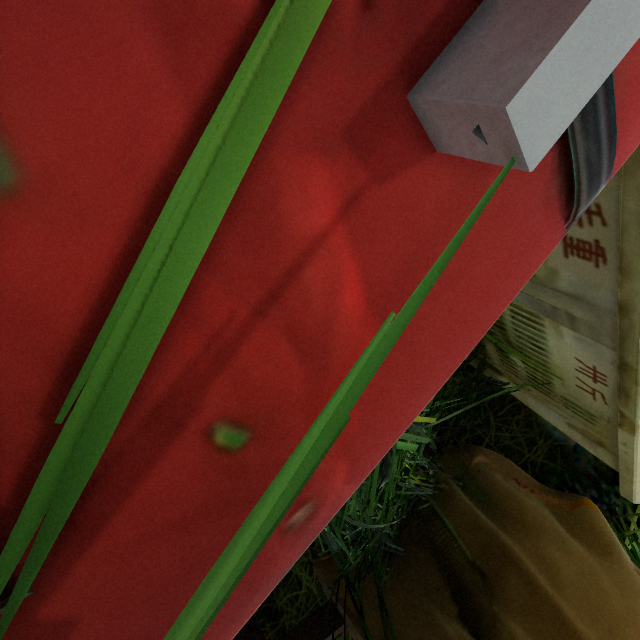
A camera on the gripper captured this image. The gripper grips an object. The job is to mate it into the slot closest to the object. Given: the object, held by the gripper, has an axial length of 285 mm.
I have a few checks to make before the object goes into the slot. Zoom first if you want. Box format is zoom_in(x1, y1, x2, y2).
zoom_in(340, 70, 570, 300)
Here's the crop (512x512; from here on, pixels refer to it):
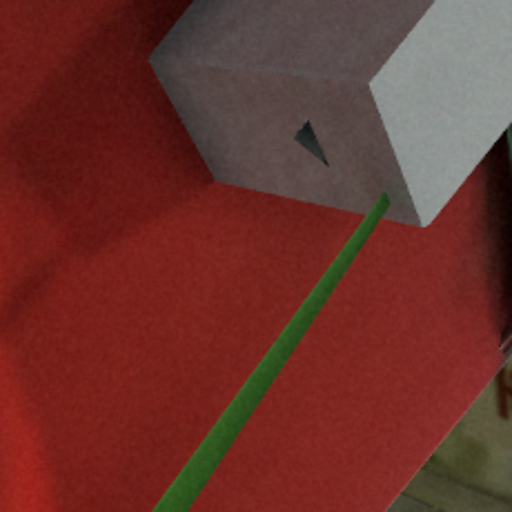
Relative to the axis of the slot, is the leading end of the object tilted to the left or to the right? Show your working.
Leading end at (385, 196)
30 mm back along its center line: (205, 453)
If it were straight, that would be at (186, 445)
The difference has a component of 18.8 px to the right
At about 10.77 px/mm, that's 18.8 / 10.77 = 1.7 mm
Its rear end leans asin(1.7 / 30) = 3° that way, so its leading end points to the left
So: left
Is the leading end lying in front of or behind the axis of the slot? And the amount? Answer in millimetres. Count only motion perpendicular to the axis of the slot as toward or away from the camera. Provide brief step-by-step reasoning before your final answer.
Leading end at (385, 196), slot at (305, 140)
Gap along the axis ≈ 0.5 mm
Pushed straight in, it lands at (388, 192)
Its miss has a component of 7.8 px toward the viewer
Scale that way ≈ 5.64 px/mm
Offset = 7.8 / 5.64 = 1.4 mm
So: in front, 1.4 mm
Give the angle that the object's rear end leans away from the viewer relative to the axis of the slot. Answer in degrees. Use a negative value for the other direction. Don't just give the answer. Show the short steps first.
If it were straight, the object would be seen about 62° from end-on
It's seen about 59° from end-on
Its rear end leans 62 - 59 = 3° toward the viewer, so its leading end points away from the viewer
So: -3
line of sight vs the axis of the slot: 62°
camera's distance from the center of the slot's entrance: 11.1 cm
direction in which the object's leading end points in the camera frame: [0.58, -0.81, 0.06]
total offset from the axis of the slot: 9.3 mm
